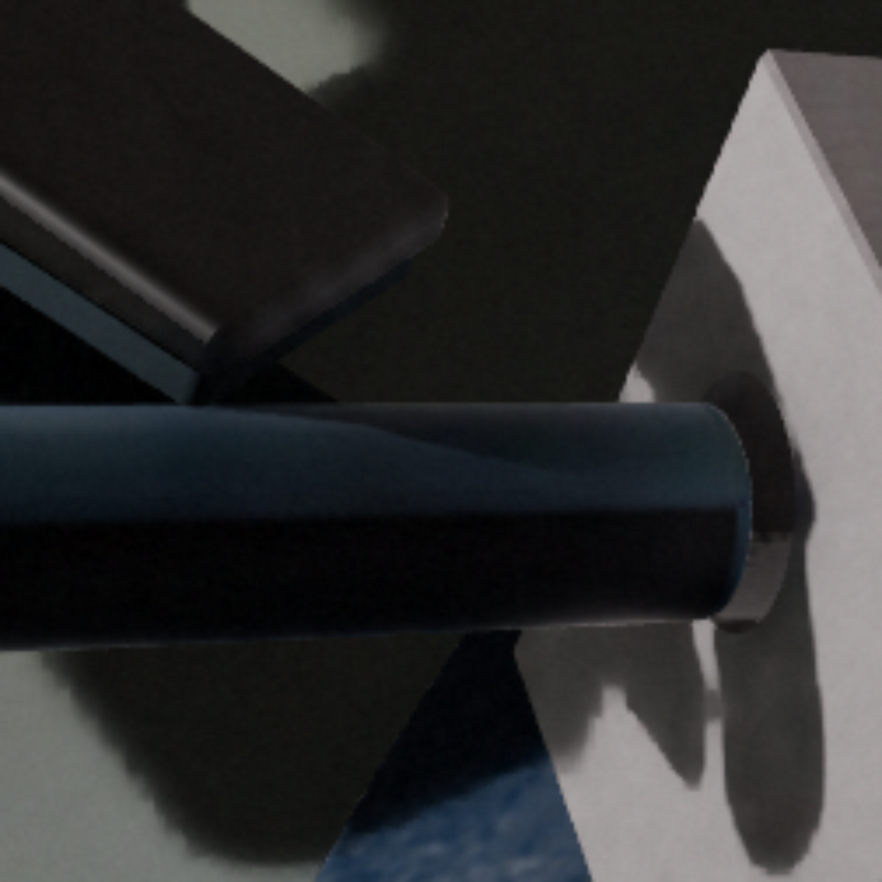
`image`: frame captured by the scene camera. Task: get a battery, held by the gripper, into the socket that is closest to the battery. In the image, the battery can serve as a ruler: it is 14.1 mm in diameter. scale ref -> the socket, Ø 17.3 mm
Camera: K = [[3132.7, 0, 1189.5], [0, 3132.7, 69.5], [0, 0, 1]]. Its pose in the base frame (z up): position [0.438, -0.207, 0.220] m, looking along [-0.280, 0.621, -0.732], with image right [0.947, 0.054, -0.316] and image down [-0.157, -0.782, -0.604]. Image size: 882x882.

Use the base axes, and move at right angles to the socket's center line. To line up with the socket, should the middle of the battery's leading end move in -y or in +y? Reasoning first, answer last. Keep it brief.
Move down in the image ≈ -0.6 mm, along [-0.11, -0.86, -0.50]
Move away from the camera ≈ 2.1 mm, along [-0.78, 0.38, -0.49]
y: -0.6 × -0.86 + 2.1 × 0.38 = 1.3 mm
=> +y
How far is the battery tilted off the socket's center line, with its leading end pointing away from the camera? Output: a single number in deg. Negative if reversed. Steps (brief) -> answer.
Leading end at (710, 510)
30 mm back along its center line: (253, 521)
If it were straight, that would be at (253, 516)
The difference has a component of 0.2 px towards the camera
At about 5.34 px/mm, that's 0.2 / 5.34 = 0.0 mm
Its tail end leans asin(0.0 / 30) = 0° that way
=> 0
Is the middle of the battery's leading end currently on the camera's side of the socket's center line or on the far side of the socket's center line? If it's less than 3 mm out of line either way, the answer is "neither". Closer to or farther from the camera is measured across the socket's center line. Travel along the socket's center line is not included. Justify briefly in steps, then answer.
Leading end at (710, 510), socket at (734, 501)
Gap along the axis ≈ 2.8 mm
Pushed straight in, it lands at (749, 510)
Its miss has a component of 14.3 px towards the camera
Scale that way ≈ 6.77 px/mm
Offset = 14.3 / 6.77 = 2.1 mm
=> neither
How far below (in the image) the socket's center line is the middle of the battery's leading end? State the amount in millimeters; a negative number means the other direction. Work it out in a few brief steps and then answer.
Leading end at (710, 510), socket at (734, 501)
Gap along the axis ≈ 2.8 mm
Pushed straight in, it lands at (749, 510)
Its miss has a component of 8.9 px down in the image
Scale that way ≈ 15.29 px/mm
Offset = 8.9 / 15.29 = 0.6 mm
=> +0.6
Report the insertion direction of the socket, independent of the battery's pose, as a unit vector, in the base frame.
[0.62, 0.34, -0.71]
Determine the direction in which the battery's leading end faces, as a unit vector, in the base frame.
[0.62, 0.35, -0.71]
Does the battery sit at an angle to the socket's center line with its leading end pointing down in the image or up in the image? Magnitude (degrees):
up, 1°
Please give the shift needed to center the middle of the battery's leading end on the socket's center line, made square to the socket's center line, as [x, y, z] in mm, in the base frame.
[-1.6, 1.3, -0.7]
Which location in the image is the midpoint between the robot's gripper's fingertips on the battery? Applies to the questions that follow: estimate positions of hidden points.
(289, 413)
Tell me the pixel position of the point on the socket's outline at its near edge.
(795, 500)
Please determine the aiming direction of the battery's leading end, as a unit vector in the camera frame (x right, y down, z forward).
[0.82, 0.06, 0.56]
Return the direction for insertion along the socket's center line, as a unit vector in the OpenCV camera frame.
[0.83, 0.07, 0.56]
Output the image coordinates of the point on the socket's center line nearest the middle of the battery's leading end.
(696, 501)
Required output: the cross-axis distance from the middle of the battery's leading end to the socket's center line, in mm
2.2 mm
